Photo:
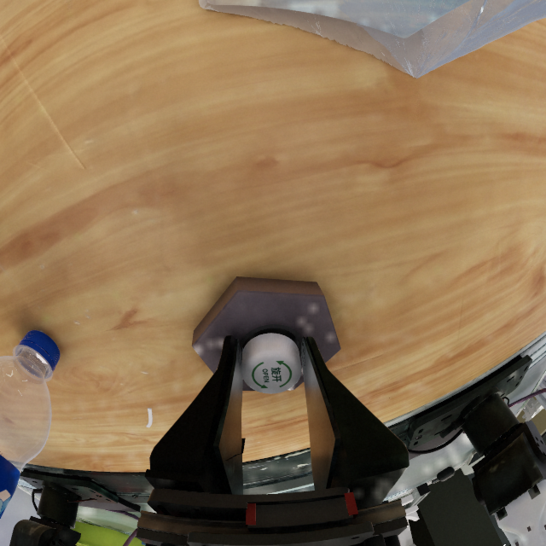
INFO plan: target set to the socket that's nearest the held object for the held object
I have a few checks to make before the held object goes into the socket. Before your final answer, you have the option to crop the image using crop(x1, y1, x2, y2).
crop(230, 310, 330, 410)
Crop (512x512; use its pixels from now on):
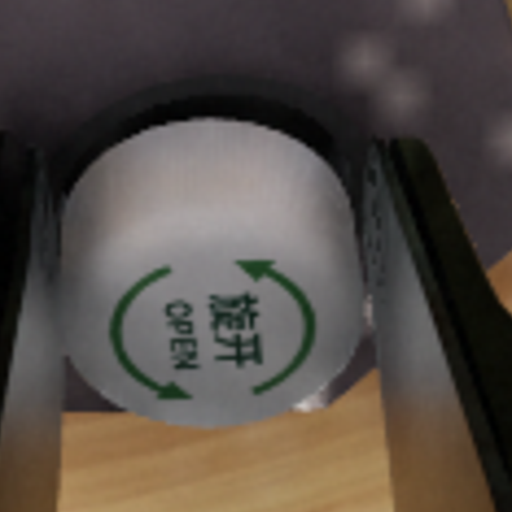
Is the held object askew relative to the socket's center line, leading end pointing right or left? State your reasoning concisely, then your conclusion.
Leading end at [207, 235]
10 mm back along its center line: [211, 298]
If it were straight, that would be at [222, 305]
The difference has a component of 9.4 px left
At about 10.12 px/mm, that's 9.4 / 10.12 = 0.9 mm
Its tail end leans asin(0.9 / 10) = 5° that way, so its leading end points right
Answer: Right
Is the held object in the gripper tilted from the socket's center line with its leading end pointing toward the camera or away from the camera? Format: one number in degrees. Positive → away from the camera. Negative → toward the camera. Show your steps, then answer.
If it were straight, the held object would be seen about 46° from end-on
It's seen about 39° from end-on
Its tail end leans 46 - 39 = 7° toward the camera, so its leading end points away from the camera
Answer: +7
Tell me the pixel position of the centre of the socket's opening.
[206, 206]
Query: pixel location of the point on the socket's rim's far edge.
[226, 299]
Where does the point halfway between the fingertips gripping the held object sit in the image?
[210, 272]
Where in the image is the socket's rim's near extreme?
[184, 98]
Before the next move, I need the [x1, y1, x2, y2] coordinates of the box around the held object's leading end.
[61, 118, 352, 339]
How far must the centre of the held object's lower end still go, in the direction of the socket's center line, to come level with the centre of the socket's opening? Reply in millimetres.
4.7 mm
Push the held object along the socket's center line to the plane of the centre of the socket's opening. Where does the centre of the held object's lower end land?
[201, 205]
